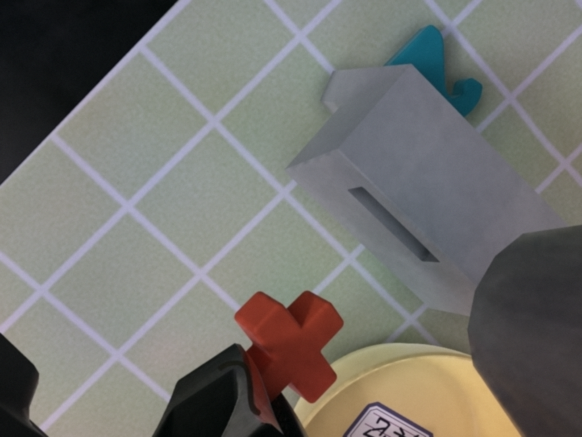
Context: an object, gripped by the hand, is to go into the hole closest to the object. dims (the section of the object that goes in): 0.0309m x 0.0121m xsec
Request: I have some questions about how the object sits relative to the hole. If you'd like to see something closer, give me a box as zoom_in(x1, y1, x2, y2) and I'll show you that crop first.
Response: zoom_in(150, 107, 480, 437)
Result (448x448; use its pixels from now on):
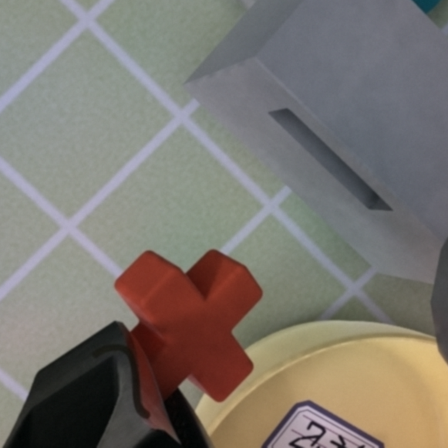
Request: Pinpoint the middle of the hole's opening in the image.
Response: (329, 160)
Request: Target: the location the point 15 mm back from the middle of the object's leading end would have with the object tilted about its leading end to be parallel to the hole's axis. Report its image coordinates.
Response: (192, 326)
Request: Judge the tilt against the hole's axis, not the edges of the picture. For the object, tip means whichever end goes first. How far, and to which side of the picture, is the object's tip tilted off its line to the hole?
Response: 4° to the right
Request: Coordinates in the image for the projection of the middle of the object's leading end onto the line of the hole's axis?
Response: (240, 269)
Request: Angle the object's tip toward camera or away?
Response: toward
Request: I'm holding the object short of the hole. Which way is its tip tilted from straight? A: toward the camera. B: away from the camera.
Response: B
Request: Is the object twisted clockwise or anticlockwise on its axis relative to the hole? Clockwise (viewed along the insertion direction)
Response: Clockwise
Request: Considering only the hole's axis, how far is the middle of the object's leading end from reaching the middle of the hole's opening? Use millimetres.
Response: 29.7 mm
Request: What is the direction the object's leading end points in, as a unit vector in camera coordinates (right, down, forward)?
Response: [0.69, -0.67, 0.26]
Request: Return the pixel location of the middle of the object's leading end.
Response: (239, 268)
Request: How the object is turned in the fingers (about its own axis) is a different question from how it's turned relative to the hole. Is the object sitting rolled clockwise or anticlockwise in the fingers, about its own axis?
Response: Clockwise
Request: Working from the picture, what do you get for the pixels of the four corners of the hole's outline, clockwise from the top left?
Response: (266, 112), (288, 107), (395, 211), (368, 209)
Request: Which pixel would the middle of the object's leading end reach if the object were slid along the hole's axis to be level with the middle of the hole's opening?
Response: (328, 160)
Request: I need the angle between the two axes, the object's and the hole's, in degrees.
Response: 6
